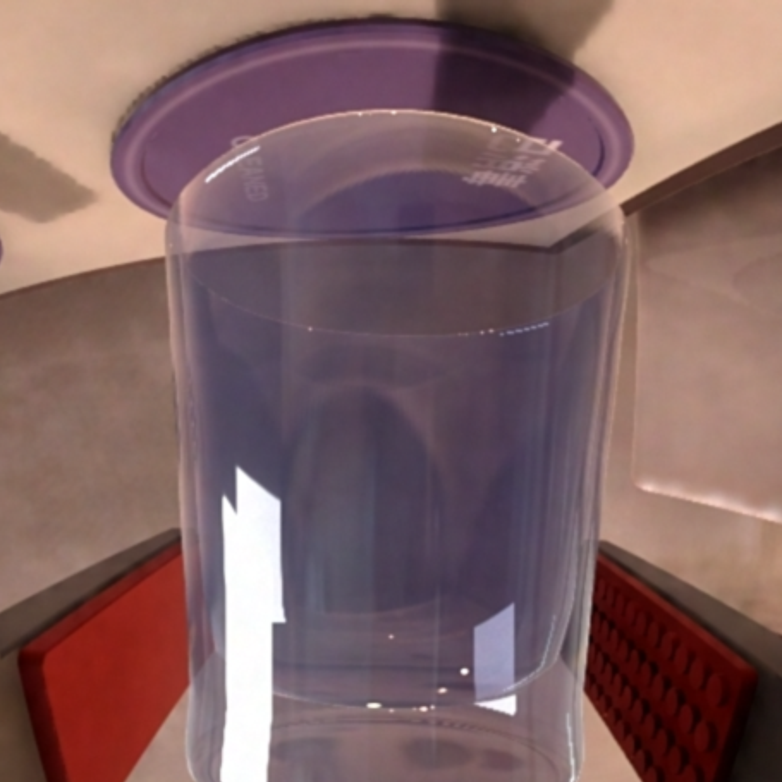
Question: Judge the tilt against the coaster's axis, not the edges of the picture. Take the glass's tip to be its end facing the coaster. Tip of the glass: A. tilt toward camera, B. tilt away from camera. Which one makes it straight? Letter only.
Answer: A
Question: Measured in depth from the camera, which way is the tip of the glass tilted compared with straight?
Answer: Away from the camera
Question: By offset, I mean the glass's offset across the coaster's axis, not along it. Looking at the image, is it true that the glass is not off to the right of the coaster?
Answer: No
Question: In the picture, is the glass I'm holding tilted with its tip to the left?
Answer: No
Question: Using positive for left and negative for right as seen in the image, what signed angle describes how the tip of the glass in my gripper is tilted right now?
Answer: -4°
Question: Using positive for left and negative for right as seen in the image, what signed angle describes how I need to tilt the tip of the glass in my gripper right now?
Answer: 4°
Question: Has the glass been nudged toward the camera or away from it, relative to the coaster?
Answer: Toward it
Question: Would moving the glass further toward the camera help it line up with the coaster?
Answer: No
